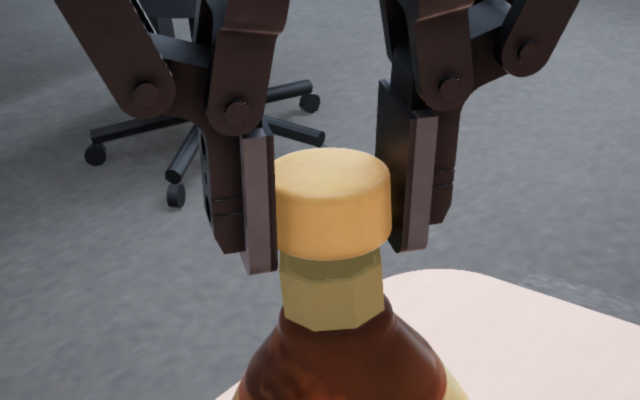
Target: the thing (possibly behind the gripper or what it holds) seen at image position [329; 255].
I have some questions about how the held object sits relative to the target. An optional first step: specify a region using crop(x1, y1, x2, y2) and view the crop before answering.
crop(200, 150, 410, 360)
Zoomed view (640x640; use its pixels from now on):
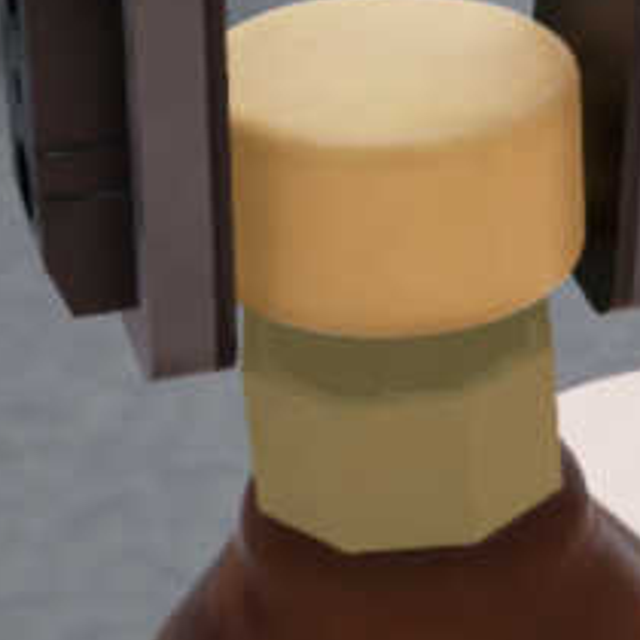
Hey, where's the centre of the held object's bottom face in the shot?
(389, 248)
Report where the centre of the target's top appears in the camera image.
(394, 323)
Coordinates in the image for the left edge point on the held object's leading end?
(195, 256)
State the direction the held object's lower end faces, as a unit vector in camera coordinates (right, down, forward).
[0.03, 0.90, 0.43]
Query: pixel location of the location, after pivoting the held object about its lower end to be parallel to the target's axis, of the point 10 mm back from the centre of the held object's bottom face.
(379, 137)
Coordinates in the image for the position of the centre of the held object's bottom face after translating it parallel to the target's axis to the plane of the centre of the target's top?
(392, 273)
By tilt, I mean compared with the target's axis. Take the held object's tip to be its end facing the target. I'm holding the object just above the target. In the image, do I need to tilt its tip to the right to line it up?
Yes
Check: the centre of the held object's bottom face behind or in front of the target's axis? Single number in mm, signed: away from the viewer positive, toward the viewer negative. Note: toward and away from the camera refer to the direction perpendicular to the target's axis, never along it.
7.8
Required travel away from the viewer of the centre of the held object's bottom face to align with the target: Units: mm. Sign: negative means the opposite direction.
-7.8
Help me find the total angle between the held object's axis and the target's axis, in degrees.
4
